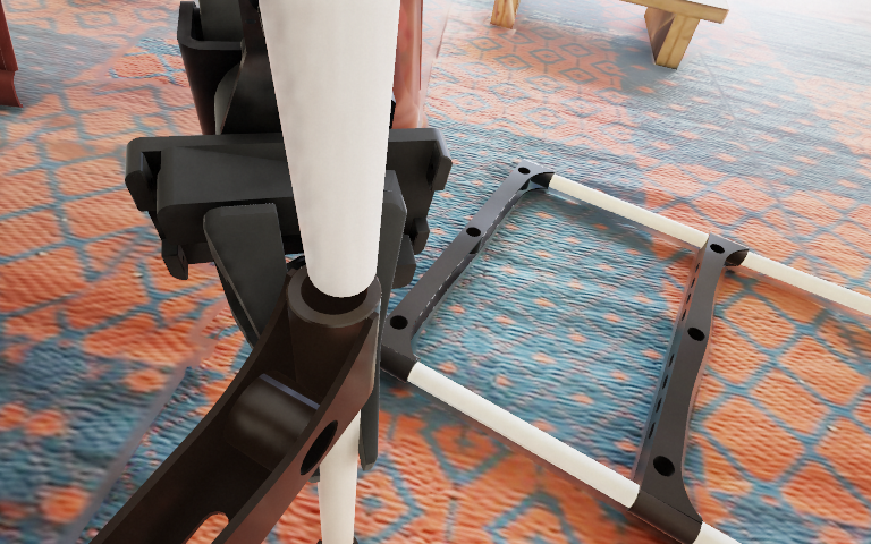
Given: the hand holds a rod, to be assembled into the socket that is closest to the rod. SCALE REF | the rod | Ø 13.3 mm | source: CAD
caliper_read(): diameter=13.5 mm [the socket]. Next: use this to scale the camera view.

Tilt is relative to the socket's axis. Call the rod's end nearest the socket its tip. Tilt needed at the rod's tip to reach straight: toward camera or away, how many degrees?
Toward, 17°

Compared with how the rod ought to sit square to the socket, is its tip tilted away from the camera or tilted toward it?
Away from the camera

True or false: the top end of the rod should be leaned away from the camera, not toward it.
True

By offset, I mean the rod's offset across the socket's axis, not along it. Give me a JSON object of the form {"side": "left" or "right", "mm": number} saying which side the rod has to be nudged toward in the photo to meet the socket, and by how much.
{"side": "left", "mm": 2}

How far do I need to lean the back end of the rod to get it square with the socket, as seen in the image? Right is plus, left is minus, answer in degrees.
2°

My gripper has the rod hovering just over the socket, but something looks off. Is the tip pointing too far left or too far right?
Too far right.

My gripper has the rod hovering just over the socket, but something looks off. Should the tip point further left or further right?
Further left.
